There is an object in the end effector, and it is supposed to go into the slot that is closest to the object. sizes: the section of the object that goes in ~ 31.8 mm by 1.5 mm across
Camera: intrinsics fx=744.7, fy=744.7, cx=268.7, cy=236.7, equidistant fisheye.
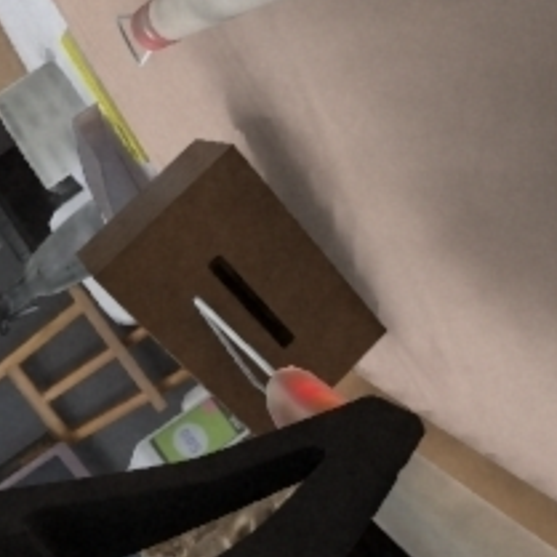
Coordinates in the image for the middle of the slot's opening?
[253, 303]
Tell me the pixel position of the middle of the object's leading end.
[222, 338]
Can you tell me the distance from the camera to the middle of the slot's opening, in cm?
20.6 cm
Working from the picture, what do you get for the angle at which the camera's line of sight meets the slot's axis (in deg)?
26 degrees
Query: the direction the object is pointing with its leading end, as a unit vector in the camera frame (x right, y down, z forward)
[-0.37, -0.16, 0.91]
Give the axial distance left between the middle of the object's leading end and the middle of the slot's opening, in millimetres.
0.8 mm
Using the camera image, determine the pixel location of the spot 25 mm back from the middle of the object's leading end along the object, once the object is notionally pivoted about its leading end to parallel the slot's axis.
[255, 367]
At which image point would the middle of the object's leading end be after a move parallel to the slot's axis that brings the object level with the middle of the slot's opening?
[221, 337]
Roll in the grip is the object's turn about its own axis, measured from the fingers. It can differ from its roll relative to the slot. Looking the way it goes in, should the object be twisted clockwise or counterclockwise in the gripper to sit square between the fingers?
It should be twisted clockwise in the gripper.
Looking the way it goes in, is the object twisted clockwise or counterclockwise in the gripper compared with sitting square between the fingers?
It's twisted counterclockwise in the gripper.
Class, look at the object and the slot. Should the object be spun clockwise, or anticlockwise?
anticlockwise
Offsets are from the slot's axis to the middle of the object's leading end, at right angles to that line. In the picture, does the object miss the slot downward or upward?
It misses downward in the picture.
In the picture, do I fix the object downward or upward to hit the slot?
Fix it upward in the picture.
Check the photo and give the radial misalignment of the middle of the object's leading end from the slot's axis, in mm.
12.9 mm
